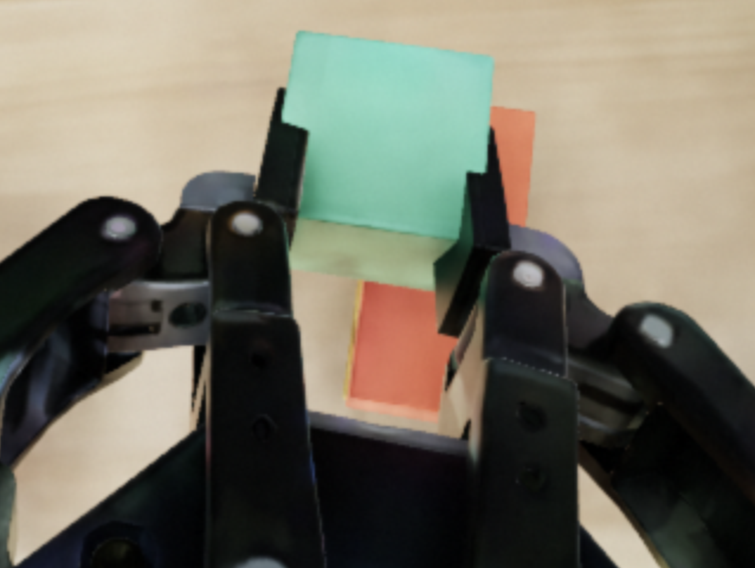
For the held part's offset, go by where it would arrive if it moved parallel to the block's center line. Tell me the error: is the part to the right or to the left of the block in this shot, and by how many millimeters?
To the left, 22 millimeters

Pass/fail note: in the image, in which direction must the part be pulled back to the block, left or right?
Right

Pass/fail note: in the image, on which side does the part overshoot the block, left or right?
Left

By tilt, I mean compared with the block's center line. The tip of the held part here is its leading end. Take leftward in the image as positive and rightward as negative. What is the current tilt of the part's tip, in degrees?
3.9°

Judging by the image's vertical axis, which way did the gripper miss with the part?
Up

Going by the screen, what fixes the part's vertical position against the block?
Bring it lower

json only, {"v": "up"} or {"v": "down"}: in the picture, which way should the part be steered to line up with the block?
{"v": "down"}
